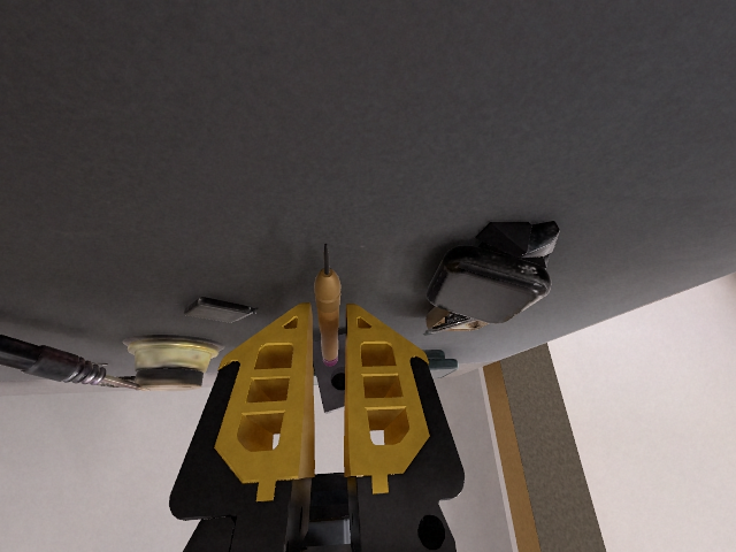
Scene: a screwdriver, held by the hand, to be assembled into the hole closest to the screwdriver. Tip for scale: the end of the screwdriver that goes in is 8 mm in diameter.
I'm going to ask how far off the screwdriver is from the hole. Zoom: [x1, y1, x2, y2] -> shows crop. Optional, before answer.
[270, 320, 390, 440]
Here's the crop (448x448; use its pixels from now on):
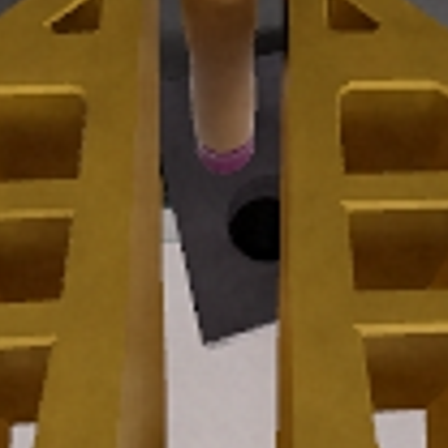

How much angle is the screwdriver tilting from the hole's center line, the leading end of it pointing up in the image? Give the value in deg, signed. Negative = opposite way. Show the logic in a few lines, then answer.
Leading end at [225, 147]
30 mm back along its center line: [221, 66]
If it were straight, that would be at [221, 103]
The difference has a component of 37.7 px up in the image
At about 8.38 px/mm, that's 37.7 / 8.38 = 4.5 mm
Its back end leans asin(4.5 / 30) = 9° that way, so its leading end points down in the image
Answer: -9

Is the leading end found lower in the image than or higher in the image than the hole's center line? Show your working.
Leading end at [225, 147], hole at [268, 218]
Gap along the axis ≈ 30.0 mm
Pushed straight in, it lands at [227, 178]
Its miss has a component of 39.1 px up in the image
Scale that way ≈ 6.34 px/mm
Offset = 39.1 / 6.34 = 6.2 mm
Answer: Higher

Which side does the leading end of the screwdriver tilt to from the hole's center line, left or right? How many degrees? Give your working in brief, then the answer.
Leading end at [225, 147]
30 mm back along its center line: [221, 66]
If it were straight, that would be at [221, 103]
The difference has a component of 2.0 px left
At about 8.53 px/mm, that's 2.0 / 8.53 = 0.2 mm
Its back end leans asin(0.2 / 30) = 0° that way
Answer: 0°

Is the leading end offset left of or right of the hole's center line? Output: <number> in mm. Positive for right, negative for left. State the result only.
-6.9

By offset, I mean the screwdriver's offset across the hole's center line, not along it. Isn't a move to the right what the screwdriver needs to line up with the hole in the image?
Yes
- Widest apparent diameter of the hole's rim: 87 px
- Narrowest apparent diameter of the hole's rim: 83 px
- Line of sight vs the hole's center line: 7°
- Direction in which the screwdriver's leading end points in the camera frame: [-0.09, 0.54, 0.83]
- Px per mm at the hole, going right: 6.2
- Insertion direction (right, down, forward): [-0.10, 0.41, 0.91]
